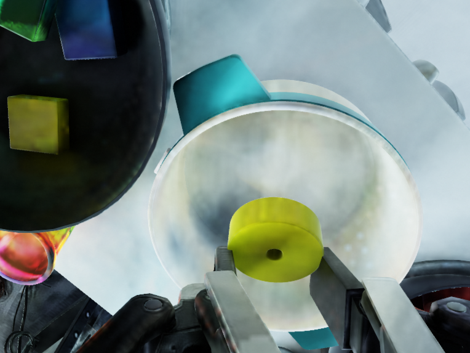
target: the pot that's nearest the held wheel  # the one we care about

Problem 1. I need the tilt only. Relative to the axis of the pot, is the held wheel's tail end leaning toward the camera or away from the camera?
away
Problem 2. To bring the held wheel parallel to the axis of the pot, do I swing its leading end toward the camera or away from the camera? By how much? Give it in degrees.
away, 13.4°
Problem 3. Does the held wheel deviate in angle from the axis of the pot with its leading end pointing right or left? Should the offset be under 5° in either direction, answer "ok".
ok
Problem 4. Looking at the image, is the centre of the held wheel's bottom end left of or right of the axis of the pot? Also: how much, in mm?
left, 1.0 mm
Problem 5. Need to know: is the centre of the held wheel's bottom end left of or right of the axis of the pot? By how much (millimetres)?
left, 1.0 mm
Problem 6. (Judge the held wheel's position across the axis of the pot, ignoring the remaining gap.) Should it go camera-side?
No.
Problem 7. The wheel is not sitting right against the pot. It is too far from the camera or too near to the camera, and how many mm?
Too near to the camera, by 13.2 mm.
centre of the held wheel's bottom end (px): (274, 228)
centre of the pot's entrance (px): (276, 234)
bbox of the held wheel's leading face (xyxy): [229, 196, 320, 257]
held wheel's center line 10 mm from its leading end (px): (274, 247)
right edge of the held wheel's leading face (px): (320, 229)
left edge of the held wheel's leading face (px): (229, 228)
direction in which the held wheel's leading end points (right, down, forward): [0.15, -0.62, 0.77]
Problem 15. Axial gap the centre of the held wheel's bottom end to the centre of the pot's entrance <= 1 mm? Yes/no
no
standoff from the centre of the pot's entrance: 15.5 mm
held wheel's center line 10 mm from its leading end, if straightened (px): (274, 243)
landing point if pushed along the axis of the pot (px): (274, 209)
